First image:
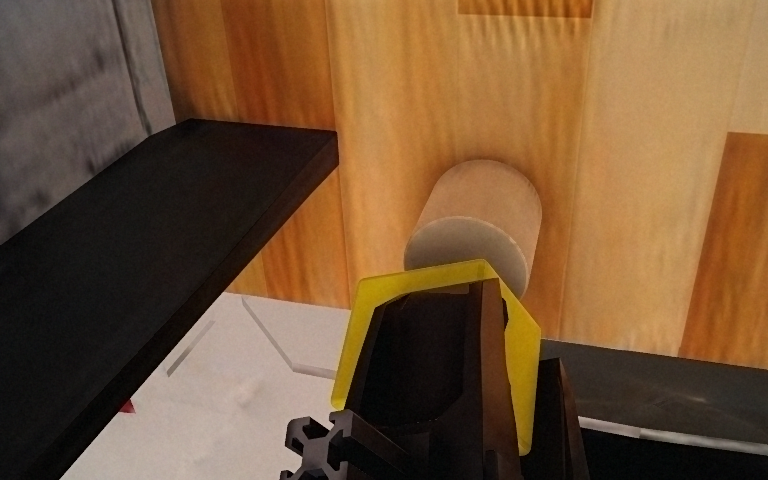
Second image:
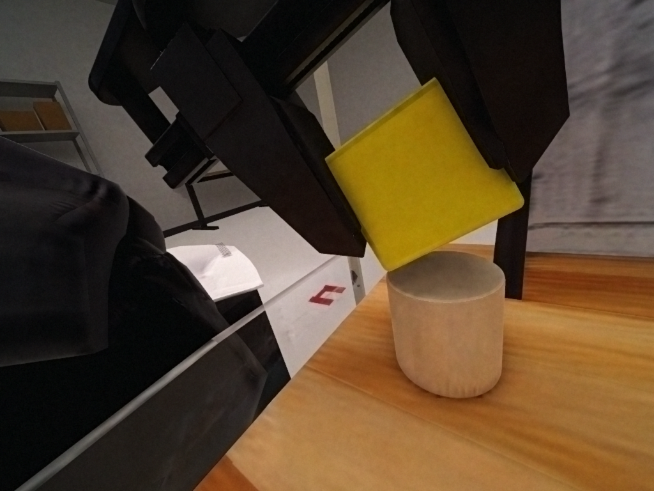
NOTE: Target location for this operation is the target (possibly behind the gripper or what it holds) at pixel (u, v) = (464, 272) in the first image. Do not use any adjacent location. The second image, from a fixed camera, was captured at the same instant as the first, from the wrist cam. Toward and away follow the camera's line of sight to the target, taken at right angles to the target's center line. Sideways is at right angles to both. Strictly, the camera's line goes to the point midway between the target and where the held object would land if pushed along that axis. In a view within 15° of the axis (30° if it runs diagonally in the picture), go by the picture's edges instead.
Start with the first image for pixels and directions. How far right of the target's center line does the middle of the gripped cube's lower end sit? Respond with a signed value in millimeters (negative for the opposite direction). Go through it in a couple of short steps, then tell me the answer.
Leading end at x=451, y=302, target at x=464, y=272
Gap along the axis ≈ 11.6 mm
Pushed straight on, it lands at x=461, y=272
Its miss has a component of 2.6 px left
Scale that way ≈ 4.47 px/mm
Offset = 2.6 / 4.47 = 0.6 mm
Answer: -0.6
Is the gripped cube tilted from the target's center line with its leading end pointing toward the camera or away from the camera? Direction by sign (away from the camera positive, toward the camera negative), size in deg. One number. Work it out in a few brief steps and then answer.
Leading end at x=451, y=302
10 mm back along its center line: x=444, y=344
If it were straight, that would be at x=441, y=331
The difference has a component of 14.0 px away from the camera
At about 3.73 px/mm, that's 14.0 / 3.73 = 3.8 mm
Its back end leans asin(3.8 / 10) = 22° that way, so its leading end points toward the camera
Answer: -22
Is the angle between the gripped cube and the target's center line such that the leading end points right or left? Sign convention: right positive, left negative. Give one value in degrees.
-9
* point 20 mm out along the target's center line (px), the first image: x=445, y=327
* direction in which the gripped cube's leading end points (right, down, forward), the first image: [0.18, -0.82, 0.54]
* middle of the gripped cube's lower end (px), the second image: x=438, y=229
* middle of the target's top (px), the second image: x=440, y=270
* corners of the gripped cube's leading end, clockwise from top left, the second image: x=389, y=241, x=478, y=194, x=530, y=206, x=386, y=275
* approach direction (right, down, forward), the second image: [0.20, 0.93, 0.32]
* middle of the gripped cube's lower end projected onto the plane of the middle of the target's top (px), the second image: x=440, y=269
